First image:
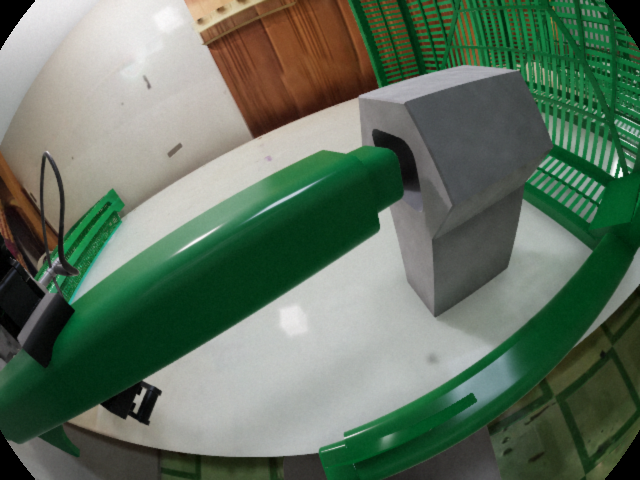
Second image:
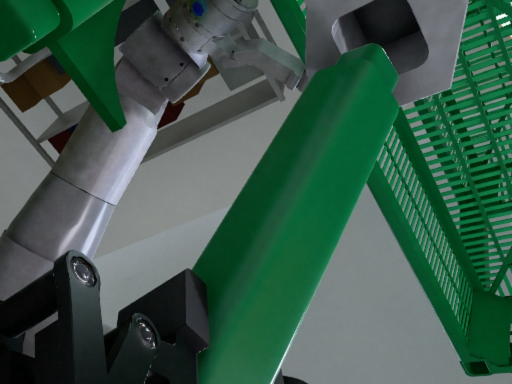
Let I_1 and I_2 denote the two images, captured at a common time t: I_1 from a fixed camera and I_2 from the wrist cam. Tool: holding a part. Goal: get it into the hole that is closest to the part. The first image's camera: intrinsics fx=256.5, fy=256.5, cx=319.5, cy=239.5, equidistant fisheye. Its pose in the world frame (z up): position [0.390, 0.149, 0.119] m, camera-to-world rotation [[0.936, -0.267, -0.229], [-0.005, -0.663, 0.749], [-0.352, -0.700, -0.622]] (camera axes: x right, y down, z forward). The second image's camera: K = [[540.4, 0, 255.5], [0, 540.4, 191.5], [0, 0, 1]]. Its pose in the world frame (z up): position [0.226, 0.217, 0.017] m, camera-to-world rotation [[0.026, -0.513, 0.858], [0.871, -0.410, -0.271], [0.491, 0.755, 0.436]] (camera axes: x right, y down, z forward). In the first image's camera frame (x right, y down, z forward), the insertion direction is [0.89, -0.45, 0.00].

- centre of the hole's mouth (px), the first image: [396, 169]
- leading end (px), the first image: [383, 170]
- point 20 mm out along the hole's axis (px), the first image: [343, 194]
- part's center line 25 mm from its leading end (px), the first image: [314, 208]
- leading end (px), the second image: [369, 67]
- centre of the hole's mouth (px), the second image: [379, 42]
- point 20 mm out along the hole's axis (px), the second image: [371, 69]
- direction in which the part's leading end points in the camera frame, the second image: [0.44, -0.73, 0.53]
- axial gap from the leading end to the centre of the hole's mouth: 6.7 mm
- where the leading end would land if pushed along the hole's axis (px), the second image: [372, 58]
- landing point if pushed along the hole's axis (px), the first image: [401, 162]

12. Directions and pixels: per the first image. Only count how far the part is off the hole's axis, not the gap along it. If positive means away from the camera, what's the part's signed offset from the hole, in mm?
-5.9 mm

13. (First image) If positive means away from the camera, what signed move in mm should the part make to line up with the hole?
+5.9 mm

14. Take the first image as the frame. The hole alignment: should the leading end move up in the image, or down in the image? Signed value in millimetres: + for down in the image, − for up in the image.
1.3

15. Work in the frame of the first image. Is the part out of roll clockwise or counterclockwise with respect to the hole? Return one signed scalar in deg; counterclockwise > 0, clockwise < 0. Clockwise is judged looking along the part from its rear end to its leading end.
2

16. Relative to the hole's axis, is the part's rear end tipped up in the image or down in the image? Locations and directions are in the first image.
down

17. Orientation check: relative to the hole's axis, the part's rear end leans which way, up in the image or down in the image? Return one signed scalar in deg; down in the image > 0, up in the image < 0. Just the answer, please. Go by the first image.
3

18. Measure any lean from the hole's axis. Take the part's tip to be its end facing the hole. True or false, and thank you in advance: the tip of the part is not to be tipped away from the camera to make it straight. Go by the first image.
True

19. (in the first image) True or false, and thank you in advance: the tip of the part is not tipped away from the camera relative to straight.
False

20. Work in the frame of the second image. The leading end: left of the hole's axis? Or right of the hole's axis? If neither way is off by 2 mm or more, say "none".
none
